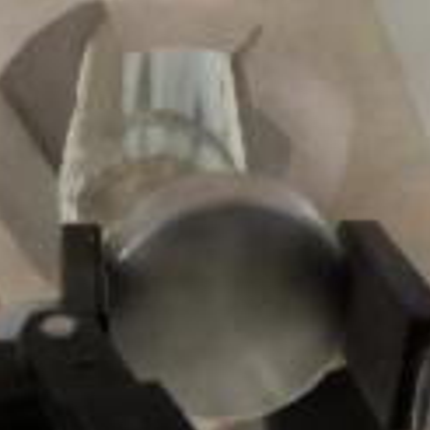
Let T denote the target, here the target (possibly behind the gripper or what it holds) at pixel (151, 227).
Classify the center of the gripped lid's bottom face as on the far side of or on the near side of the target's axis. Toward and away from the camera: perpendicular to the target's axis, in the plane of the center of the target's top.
Near side

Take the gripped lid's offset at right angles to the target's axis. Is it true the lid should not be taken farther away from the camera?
No

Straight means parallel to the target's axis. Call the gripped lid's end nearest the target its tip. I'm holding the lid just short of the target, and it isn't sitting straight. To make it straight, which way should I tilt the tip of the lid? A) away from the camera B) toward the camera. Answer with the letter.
B

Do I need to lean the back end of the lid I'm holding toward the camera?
No.

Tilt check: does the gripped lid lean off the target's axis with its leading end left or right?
Left

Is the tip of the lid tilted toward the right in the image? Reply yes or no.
no

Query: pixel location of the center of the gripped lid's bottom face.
[215, 284]

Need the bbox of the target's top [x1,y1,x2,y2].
[61, 145, 241, 300]

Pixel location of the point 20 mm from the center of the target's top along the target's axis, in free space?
[149, 279]

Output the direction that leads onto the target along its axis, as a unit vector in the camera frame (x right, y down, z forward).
[0.09, -0.57, 0.82]

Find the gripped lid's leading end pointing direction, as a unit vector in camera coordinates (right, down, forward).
[-0.02, -0.44, 0.90]

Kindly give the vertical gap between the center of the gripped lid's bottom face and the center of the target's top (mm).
31

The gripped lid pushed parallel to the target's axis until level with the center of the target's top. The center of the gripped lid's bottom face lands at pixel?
[209, 203]

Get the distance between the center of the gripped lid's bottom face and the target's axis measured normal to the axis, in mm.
14
